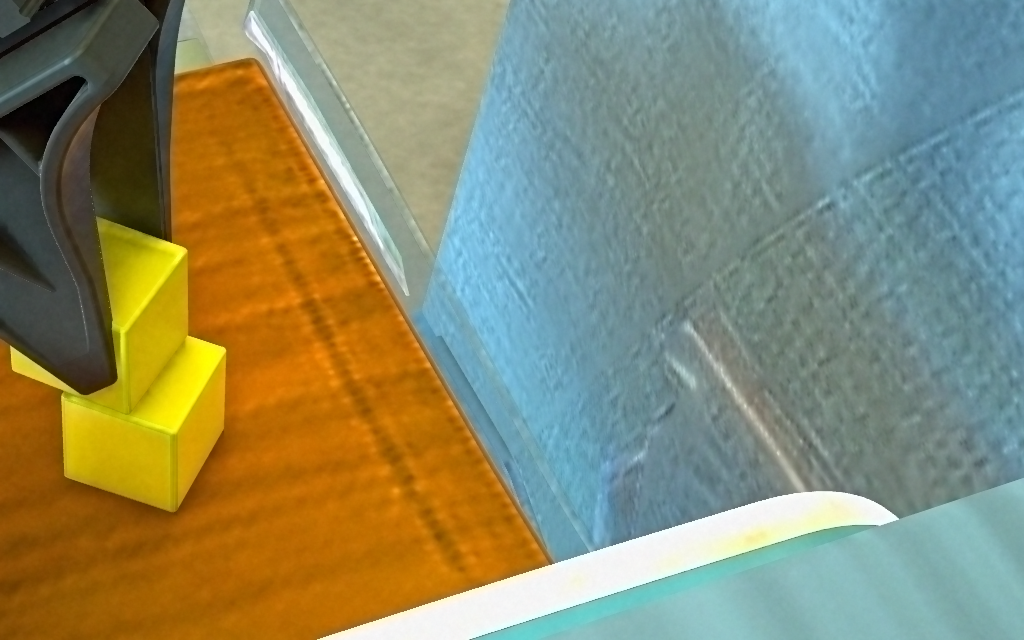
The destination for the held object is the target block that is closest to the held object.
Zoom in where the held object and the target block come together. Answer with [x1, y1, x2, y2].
[0, 160, 340, 500]
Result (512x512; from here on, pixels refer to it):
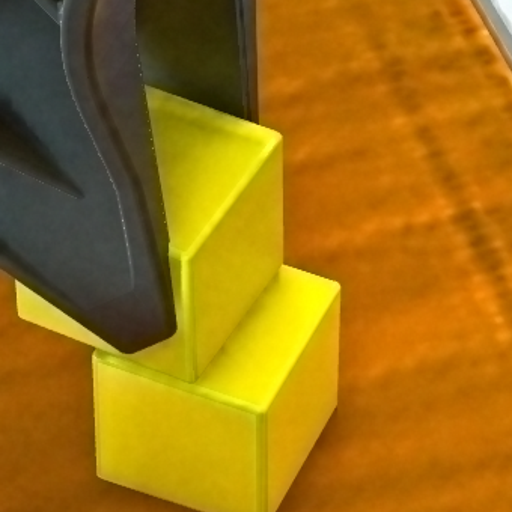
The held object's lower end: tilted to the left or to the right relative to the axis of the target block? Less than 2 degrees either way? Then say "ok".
ok
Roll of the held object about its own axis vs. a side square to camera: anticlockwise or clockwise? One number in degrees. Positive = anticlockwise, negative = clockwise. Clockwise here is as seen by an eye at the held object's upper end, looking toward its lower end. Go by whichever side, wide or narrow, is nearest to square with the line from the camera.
-32
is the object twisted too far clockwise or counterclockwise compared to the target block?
clockwise
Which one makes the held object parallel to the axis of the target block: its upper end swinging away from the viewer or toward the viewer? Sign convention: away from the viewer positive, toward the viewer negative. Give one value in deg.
1
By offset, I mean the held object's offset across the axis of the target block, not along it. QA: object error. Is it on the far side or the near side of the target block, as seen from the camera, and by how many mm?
Far side, 5 mm
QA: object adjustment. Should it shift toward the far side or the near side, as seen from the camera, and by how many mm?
Near side, 5 mm
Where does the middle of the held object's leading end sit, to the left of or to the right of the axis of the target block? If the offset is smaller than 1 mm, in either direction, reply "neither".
Left
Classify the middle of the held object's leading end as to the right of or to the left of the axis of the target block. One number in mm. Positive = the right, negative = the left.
-10
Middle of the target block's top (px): (217, 317)
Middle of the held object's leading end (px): (152, 290)
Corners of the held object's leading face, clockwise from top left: (110, 195), (286, 262), (196, 389), (15, 318)
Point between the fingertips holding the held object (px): (199, 264)
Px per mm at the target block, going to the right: 6.6
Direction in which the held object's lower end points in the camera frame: [-0.09, 0.67, 0.74]
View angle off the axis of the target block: 42 degrees
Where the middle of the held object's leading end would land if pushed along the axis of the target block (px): (152, 294)
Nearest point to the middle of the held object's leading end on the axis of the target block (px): (217, 313)
